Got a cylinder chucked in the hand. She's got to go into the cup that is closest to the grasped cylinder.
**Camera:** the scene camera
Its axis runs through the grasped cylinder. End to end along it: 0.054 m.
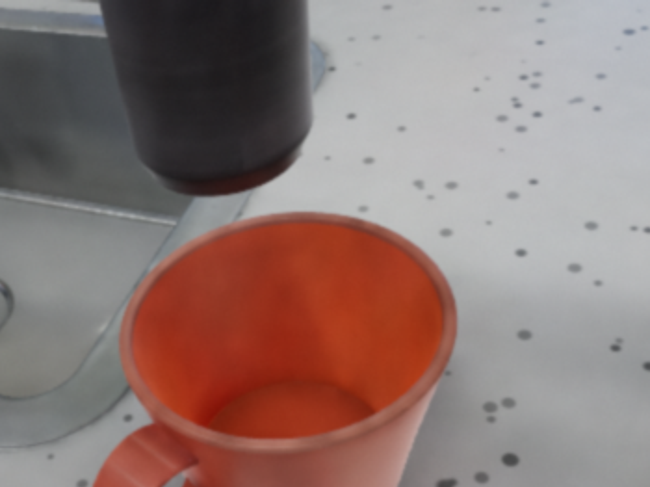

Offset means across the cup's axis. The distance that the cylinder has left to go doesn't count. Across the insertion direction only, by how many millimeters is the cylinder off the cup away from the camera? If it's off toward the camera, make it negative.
+9 mm

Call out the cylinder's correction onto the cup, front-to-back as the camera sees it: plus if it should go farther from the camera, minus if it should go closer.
-9 mm

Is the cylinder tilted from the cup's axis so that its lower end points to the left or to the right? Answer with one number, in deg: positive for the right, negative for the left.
+1

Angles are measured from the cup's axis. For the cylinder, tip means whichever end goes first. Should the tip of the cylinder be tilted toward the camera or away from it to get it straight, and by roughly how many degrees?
Away from the camera, 3°

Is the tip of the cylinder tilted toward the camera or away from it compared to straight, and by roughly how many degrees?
Toward the camera, 3°

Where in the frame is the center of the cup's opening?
(282, 316)

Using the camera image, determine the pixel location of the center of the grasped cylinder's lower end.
(225, 151)

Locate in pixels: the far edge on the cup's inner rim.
(271, 219)

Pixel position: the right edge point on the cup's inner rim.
(441, 296)

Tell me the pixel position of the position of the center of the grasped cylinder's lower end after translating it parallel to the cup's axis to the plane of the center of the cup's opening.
(241, 285)

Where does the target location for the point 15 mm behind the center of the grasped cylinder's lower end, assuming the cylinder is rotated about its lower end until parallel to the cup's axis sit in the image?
(212, 51)

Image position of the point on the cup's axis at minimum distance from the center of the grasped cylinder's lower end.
(272, 182)

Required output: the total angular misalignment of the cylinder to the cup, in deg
3
